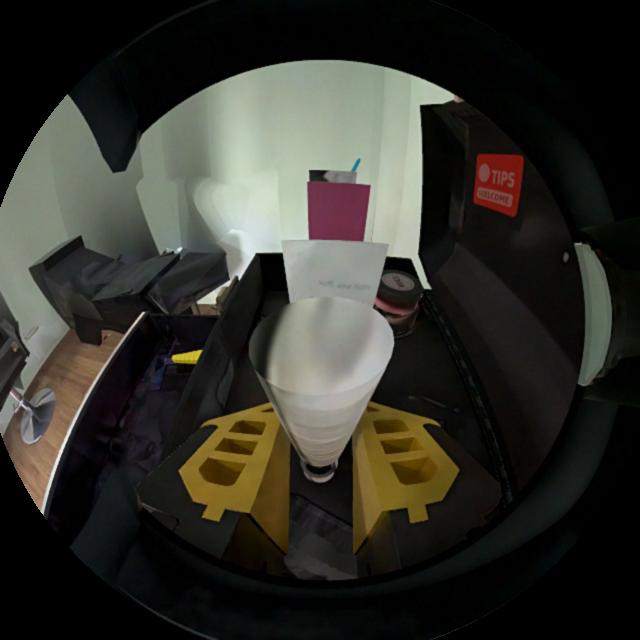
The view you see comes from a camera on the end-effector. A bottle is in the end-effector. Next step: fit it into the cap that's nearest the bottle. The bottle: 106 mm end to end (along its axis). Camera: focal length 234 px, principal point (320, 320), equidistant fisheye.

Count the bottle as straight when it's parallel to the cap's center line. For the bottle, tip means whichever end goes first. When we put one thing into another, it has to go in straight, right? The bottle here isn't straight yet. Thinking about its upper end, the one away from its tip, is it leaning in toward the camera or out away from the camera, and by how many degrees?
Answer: In toward the camera, 4 degrees.
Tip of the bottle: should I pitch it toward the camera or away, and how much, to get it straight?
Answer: Toward, 4°
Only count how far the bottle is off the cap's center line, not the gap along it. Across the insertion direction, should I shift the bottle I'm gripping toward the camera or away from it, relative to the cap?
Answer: I should shift it toward the camera.
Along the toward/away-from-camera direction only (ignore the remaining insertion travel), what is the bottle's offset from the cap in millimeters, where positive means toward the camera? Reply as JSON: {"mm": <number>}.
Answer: {"mm": -2}
